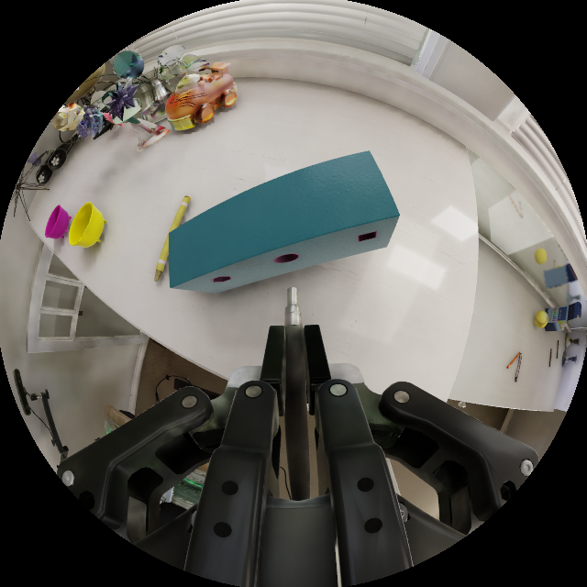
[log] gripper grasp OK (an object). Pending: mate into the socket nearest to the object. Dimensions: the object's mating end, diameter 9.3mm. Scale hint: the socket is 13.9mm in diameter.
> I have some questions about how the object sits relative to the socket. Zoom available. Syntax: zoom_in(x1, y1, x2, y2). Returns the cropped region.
zoom_in(240, 230, 360, 350)
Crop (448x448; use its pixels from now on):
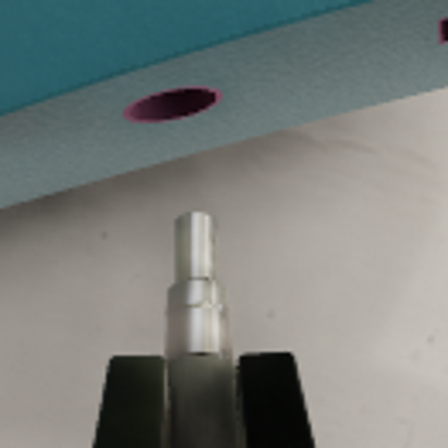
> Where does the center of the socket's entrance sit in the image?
(172, 105)
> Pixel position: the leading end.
(195, 219)
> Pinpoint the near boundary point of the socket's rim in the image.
(169, 91)
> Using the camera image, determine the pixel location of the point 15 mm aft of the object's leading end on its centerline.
(198, 315)
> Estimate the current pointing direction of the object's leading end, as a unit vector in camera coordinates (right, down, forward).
[-0.03, -0.90, 0.43]
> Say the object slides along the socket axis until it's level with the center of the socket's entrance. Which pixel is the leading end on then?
(172, 105)
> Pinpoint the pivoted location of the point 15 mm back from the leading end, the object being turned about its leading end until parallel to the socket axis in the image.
(215, 319)
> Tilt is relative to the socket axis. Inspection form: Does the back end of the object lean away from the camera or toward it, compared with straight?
The back end leans 18° toward the camera.
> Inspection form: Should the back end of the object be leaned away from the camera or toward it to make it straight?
The back end should be leaned 18° away from the camera.
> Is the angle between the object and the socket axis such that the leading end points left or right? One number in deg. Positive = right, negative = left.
8
